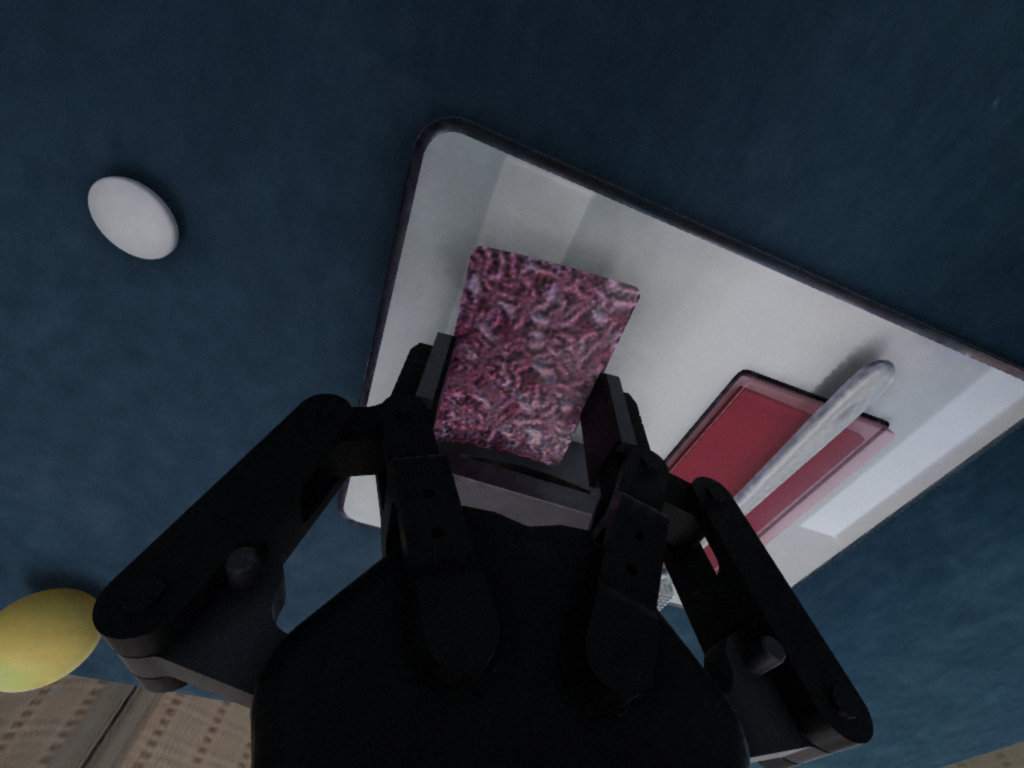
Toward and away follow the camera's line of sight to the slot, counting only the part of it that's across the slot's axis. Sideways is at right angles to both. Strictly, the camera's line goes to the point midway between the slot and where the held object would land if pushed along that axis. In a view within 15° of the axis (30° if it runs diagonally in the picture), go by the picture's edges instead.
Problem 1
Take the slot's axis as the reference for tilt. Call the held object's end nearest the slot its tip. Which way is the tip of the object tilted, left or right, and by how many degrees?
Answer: Right, 5 degrees
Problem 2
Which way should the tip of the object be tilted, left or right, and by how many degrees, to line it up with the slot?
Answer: Left, 5 degrees
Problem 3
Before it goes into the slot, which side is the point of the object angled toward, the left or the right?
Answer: It's angled toward the right.
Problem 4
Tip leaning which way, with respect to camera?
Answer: Away from the camera.
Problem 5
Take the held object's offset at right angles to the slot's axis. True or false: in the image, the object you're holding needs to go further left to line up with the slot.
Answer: False
